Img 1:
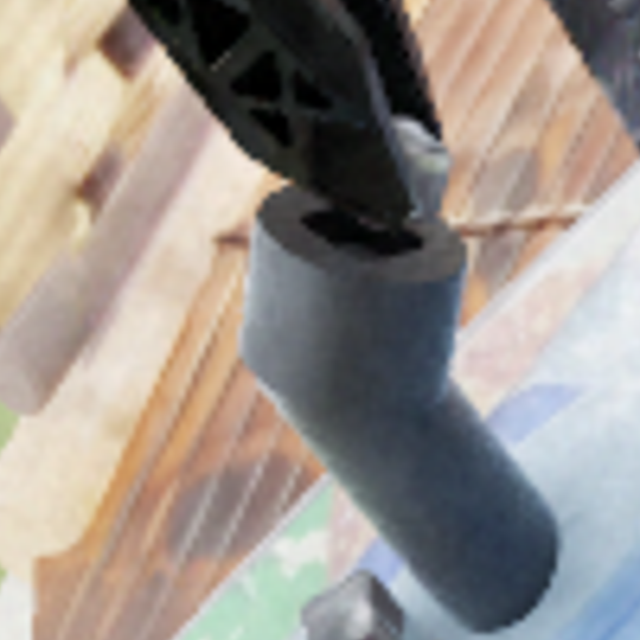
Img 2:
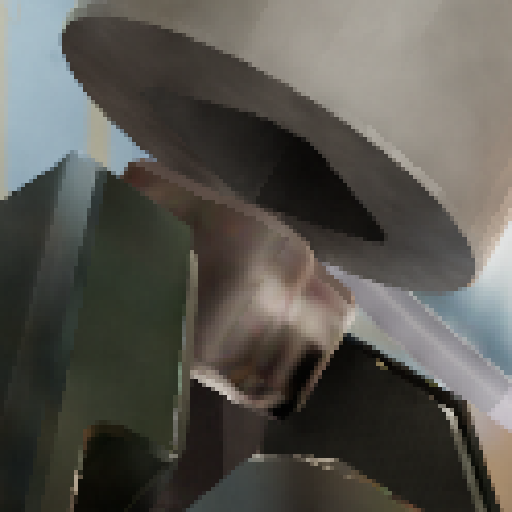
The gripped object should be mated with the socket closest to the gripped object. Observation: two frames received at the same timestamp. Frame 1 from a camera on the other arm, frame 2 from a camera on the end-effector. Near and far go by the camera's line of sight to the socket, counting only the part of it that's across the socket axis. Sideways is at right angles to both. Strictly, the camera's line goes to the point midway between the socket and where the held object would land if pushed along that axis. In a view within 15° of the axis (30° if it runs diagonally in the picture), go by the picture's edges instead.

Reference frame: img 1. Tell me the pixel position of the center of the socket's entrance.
[362, 231]
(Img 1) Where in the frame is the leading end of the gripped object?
[379, 203]
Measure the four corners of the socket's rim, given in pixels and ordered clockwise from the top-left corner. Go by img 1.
[290, 217], [363, 199], [435, 245], [361, 264]
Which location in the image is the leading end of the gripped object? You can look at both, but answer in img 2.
[249, 229]
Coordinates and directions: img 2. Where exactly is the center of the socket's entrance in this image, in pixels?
[265, 166]
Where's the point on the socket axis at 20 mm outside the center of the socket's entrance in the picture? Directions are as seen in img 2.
[141, 373]
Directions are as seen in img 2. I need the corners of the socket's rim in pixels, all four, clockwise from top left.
[125, 79], [300, 126], [401, 252], [237, 198]
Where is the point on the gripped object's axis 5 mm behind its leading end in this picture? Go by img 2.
[218, 279]
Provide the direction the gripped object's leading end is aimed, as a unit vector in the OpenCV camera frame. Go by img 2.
[0.51, -0.84, 0.19]
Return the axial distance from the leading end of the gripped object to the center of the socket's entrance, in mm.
4.7
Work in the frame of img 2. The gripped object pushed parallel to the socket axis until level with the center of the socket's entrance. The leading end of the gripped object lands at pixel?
[277, 183]
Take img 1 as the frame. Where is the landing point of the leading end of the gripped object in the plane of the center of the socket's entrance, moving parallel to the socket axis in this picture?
[375, 229]
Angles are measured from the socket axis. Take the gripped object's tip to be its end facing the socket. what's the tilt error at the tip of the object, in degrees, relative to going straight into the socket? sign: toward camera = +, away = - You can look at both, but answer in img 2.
+4°
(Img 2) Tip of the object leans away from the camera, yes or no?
No
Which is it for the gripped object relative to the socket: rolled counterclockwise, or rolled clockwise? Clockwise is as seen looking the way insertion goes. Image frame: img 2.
Clockwise
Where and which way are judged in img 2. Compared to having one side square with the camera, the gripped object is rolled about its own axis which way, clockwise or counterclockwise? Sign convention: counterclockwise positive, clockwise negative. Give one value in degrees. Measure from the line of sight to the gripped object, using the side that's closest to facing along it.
36
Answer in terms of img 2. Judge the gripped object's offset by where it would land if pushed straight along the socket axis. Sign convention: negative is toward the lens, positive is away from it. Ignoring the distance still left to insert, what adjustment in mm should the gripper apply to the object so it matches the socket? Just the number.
-2.4
